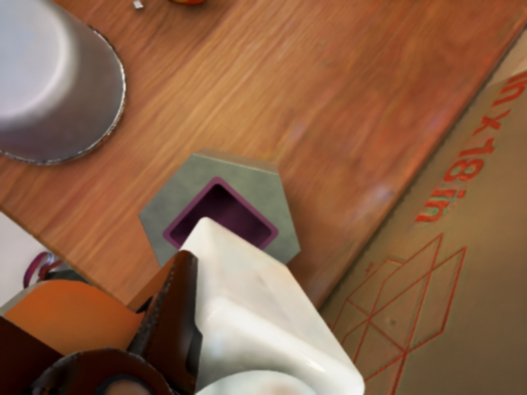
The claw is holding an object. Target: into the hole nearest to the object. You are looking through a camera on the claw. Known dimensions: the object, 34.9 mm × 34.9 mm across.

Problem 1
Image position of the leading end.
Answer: (219, 286)
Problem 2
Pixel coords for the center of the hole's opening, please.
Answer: (220, 233)
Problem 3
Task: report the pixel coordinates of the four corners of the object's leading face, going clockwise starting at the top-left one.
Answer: (203, 213), (289, 267), (233, 355), (141, 307)
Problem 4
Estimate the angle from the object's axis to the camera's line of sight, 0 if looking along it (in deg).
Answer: 20
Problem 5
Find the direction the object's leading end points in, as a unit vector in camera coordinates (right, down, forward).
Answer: [-0.21, -0.06, 0.98]
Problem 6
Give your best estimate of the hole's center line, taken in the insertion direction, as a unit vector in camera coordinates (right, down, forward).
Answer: [-0.01, -0.26, 0.97]
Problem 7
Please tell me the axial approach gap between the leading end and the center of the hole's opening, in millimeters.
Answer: 50.2
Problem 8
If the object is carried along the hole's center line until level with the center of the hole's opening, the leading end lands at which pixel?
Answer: (233, 230)
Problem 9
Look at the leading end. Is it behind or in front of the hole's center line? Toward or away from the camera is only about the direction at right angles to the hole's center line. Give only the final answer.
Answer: in front
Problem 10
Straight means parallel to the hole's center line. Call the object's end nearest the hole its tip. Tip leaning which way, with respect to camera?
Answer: Away from the camera.
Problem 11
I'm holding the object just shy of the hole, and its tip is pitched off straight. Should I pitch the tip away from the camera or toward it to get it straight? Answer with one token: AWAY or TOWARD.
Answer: TOWARD
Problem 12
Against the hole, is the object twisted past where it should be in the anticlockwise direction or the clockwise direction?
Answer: anticlockwise
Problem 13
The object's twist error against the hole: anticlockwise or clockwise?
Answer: The twist error is anticlockwise.
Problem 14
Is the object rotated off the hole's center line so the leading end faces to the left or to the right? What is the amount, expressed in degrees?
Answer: 8° left
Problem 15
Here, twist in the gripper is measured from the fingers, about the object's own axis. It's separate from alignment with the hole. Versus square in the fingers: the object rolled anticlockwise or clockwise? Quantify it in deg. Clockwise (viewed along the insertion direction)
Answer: 10° anticlockwise
